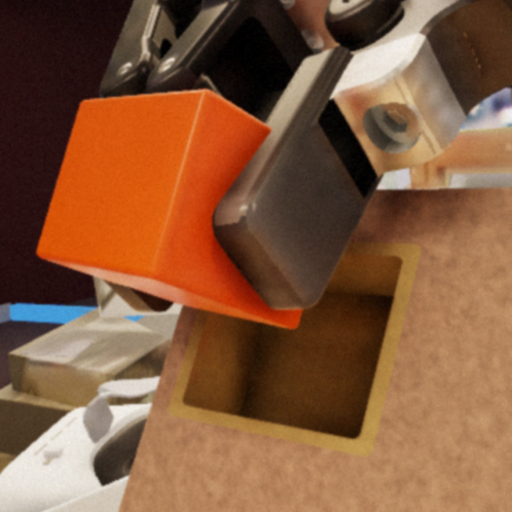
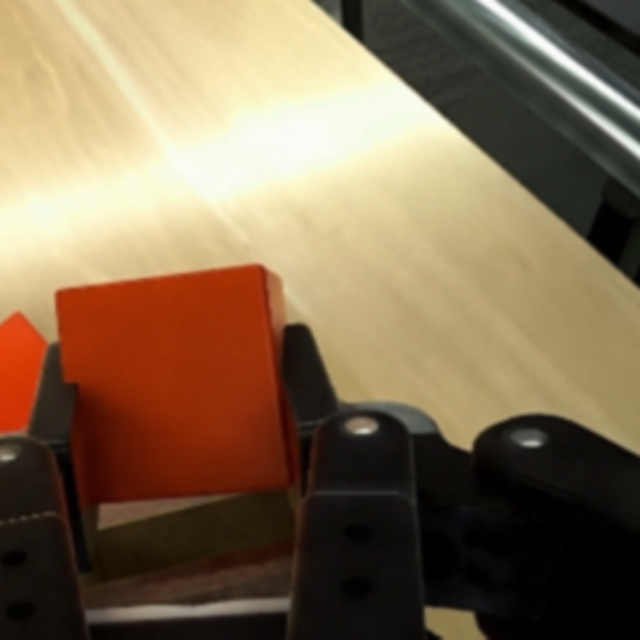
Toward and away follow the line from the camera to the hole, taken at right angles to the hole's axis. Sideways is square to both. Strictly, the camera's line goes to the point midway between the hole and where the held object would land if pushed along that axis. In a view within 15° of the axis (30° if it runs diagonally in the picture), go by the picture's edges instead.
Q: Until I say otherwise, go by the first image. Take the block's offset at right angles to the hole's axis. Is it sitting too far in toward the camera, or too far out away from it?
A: Too far out away from it

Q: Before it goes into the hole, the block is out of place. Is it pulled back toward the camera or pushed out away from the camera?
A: Pushed out

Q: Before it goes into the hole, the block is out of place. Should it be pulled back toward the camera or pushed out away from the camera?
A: Pulled back

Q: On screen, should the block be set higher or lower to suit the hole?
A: lower

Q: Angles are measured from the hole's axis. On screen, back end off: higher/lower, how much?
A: Lower, 11°

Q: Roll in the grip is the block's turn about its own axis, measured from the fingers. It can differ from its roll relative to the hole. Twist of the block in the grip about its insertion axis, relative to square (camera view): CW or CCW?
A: CW

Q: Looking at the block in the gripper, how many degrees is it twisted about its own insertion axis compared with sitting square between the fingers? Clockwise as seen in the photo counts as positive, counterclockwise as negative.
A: 10°

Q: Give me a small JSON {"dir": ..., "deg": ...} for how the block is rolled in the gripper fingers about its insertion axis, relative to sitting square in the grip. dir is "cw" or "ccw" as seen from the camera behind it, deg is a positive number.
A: {"dir": "cw", "deg": 10}

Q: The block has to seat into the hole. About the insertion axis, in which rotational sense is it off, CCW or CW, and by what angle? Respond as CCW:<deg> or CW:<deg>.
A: CW:7

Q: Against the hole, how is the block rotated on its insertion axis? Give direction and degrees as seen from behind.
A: Clockwise 7°

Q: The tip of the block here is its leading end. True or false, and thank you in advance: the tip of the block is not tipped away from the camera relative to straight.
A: True

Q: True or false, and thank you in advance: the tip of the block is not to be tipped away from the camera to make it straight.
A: False
